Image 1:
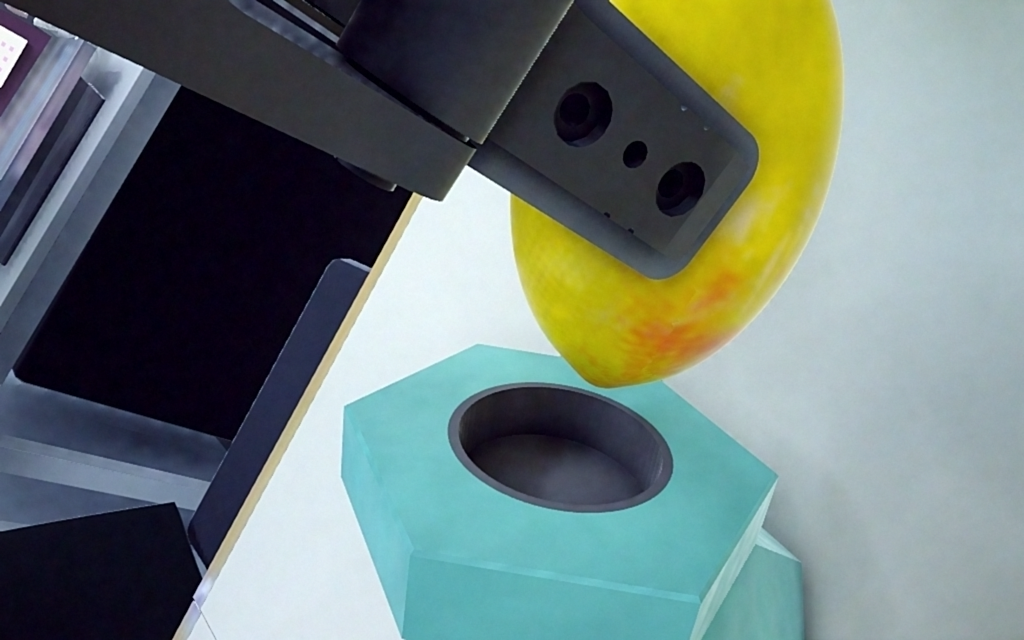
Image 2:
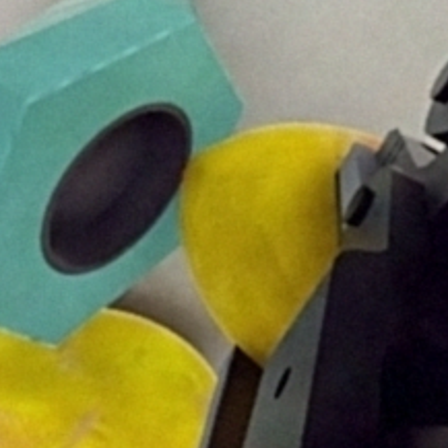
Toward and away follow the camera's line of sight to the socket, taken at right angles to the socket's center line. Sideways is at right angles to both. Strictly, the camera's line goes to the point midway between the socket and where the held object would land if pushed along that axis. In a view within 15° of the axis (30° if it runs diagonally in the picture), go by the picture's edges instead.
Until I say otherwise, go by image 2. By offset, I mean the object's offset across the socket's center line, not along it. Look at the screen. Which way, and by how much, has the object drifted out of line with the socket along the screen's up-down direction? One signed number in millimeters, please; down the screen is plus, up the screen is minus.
-11.9 mm
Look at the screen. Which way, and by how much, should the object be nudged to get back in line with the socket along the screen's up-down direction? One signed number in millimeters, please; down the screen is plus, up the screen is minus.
+11.9 mm
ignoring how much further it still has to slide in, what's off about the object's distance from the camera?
it's too far
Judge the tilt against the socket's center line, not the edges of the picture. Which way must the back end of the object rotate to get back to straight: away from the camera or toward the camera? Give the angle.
Toward the camera, 6°
